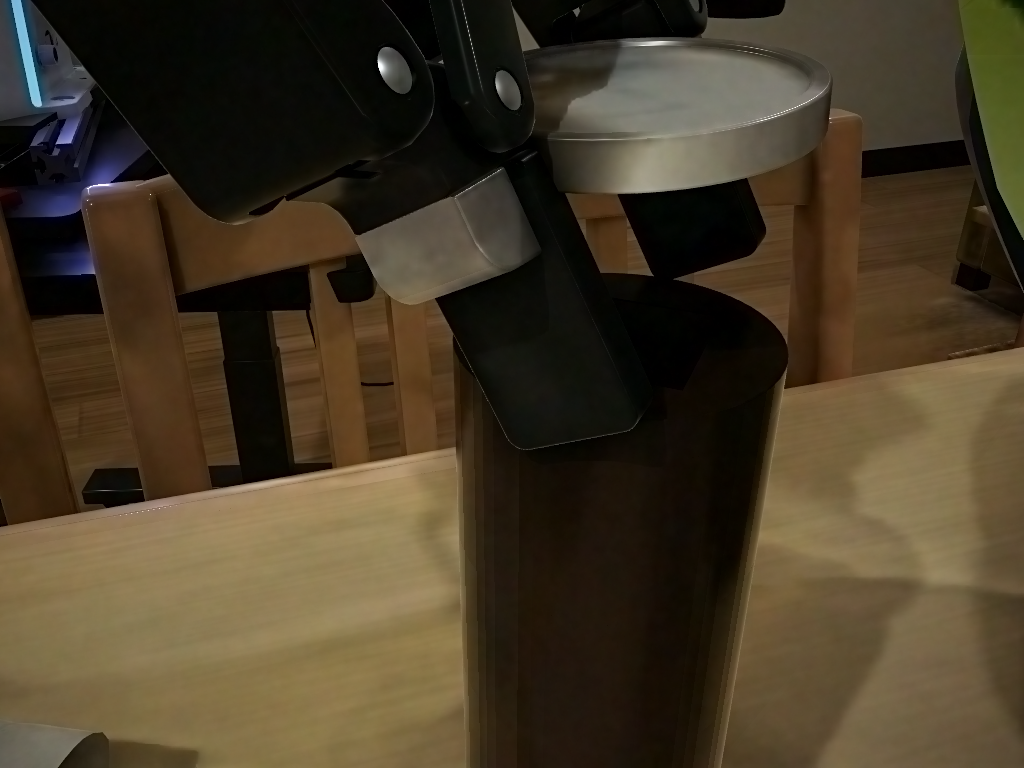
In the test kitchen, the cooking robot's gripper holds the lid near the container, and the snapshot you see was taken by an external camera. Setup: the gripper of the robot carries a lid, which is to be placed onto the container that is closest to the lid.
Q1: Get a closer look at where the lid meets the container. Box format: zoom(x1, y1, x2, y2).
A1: zoom(270, 0, 900, 630)
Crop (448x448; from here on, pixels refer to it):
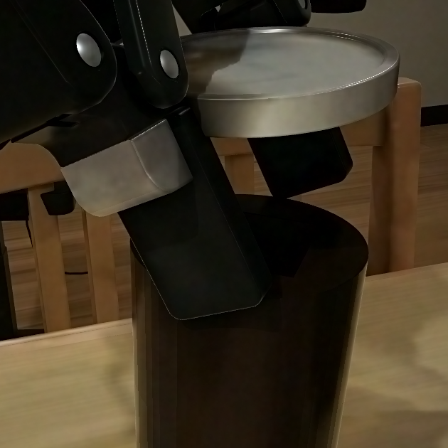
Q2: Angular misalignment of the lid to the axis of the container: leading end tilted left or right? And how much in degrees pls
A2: Right, 4°
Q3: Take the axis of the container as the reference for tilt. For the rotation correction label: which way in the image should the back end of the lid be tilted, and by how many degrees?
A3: Right, 4°
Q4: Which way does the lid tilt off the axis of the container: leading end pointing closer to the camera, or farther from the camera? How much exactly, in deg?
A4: Farther, 3°
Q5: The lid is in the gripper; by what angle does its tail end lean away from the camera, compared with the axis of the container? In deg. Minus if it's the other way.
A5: -3
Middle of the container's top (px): [247, 238]
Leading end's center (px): [253, 90]
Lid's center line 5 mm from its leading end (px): [252, 66]
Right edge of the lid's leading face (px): [395, 85]
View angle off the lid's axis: 74°
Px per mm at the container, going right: 4.4
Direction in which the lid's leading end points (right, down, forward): [0.07, 0.85, 0.52]
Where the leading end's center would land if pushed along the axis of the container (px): [243, 238]
